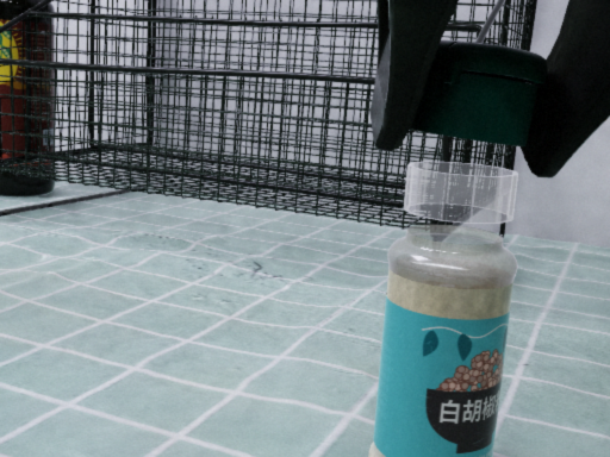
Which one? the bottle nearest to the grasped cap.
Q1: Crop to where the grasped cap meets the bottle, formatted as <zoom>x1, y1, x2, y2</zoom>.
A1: <zoom>370, 20, 570, 220</zoom>
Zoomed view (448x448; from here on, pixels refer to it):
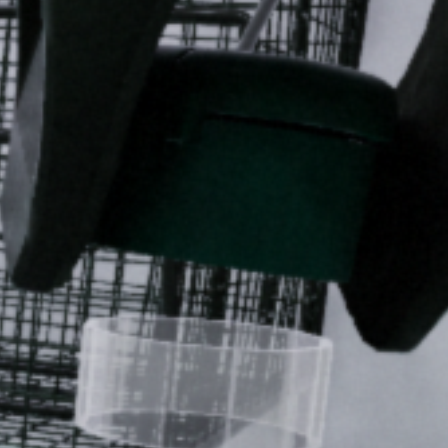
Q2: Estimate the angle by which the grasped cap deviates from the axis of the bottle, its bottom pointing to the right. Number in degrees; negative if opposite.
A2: -5
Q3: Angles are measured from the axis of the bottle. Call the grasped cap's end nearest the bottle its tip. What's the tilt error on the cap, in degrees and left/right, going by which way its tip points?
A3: 5° left
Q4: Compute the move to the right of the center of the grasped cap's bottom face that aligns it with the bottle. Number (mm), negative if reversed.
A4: 0.0
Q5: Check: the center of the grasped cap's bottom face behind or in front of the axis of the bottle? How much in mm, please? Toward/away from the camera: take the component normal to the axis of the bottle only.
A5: Unclear from this view: probably between 7.0 mm in front and 6.0 mm behind. I'd look again from closer, or from another side.
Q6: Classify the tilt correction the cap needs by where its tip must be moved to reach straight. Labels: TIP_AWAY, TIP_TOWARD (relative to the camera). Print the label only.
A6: TIP_AWAY
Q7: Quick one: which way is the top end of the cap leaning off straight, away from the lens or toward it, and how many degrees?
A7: Away from the lens, 2°
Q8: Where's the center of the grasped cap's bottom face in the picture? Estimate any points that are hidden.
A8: [213, 261]
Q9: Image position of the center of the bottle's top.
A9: [205, 331]
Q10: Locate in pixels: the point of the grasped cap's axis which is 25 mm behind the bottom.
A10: [251, 59]
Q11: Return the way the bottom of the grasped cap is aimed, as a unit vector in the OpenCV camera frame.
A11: [-0.15, 0.97, 0.18]
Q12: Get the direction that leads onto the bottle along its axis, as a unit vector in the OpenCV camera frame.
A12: [-0.06, 0.98, 0.20]
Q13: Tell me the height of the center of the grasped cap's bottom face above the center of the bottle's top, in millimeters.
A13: 8.9 mm
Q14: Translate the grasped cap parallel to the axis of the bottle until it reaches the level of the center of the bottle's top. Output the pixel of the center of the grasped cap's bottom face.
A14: [206, 331]
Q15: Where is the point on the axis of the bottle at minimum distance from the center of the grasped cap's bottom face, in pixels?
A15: [213, 261]
